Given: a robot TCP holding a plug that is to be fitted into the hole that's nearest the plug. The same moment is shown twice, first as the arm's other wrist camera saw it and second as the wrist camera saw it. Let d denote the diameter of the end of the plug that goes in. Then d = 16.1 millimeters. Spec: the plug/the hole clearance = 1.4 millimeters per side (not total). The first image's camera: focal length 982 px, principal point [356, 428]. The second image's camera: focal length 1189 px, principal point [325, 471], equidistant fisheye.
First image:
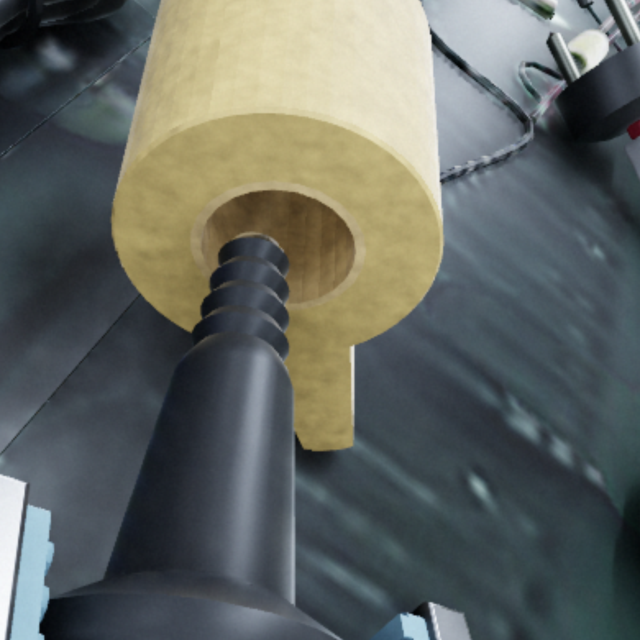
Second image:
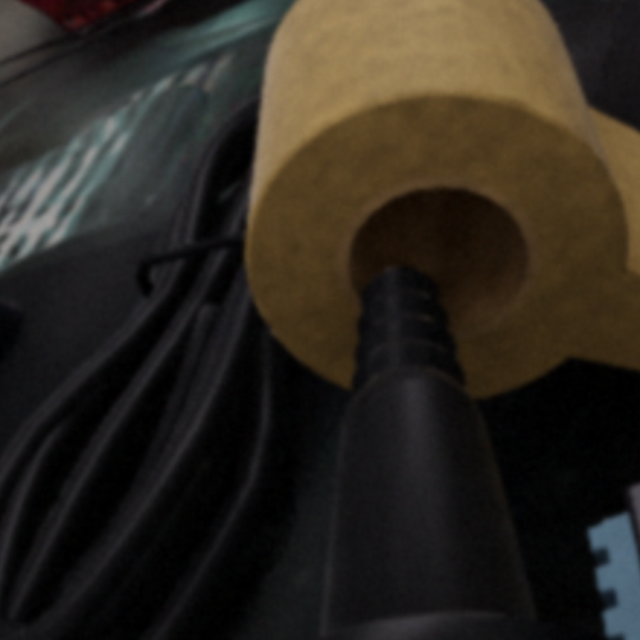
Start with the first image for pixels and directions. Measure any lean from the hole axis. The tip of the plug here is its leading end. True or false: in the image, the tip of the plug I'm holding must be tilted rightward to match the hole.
False

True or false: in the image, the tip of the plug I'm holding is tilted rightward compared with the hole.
True

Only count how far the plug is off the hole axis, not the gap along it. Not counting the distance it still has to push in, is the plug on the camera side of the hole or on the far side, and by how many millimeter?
On the camera side, 3.3 mm.

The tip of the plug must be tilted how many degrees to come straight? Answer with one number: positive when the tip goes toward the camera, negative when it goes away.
-3°

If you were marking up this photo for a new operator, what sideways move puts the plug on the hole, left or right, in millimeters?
Right, 2.7 mm

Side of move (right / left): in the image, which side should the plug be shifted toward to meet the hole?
Right
